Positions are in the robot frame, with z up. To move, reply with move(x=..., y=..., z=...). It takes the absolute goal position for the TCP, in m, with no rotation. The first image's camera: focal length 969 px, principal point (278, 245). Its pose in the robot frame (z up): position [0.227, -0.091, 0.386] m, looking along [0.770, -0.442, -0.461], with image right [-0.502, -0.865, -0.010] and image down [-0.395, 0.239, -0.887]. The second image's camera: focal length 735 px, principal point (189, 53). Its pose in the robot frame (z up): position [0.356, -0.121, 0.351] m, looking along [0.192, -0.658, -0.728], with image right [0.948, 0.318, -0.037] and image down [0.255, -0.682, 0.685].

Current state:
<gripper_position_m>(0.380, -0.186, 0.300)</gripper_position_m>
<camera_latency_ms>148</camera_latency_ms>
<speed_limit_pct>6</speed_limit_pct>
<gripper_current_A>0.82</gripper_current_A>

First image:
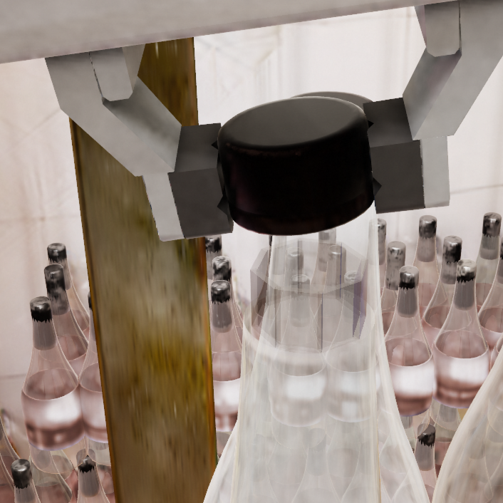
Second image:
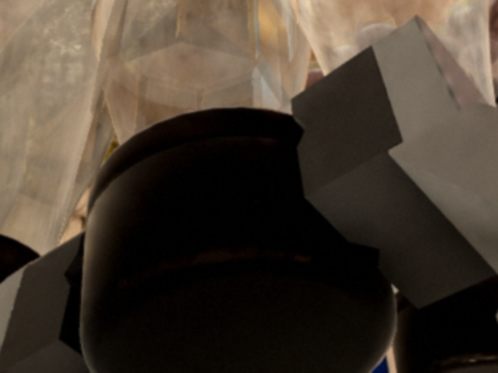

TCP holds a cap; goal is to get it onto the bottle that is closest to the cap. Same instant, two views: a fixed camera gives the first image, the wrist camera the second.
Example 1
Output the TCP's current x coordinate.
0.380 m

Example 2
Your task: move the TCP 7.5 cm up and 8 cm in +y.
move(x=0.380, y=-0.106, z=0.375)
